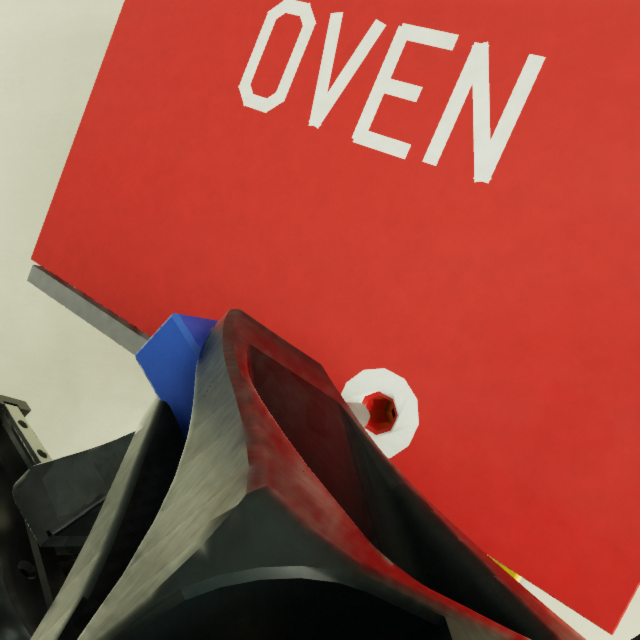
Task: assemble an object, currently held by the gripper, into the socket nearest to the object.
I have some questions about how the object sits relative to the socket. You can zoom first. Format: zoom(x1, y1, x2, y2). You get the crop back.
zoom(310, 360, 410, 460)
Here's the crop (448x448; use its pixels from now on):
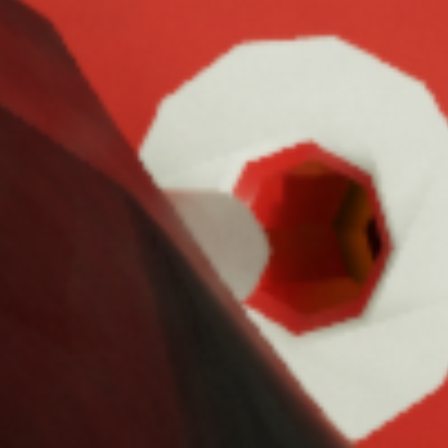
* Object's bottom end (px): (252, 249)
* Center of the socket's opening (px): (298, 238)
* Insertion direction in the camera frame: [0.50, 0.09, 0.86]
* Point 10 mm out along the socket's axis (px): (209, 244)
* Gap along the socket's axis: 2.1 mm
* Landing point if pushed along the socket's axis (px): (269, 247)
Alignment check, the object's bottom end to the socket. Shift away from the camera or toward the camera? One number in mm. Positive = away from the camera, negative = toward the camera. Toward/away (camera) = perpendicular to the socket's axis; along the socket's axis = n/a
-1.6
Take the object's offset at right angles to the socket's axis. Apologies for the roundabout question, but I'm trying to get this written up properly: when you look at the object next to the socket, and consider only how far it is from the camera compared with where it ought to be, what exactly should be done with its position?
Move it closer to the camera
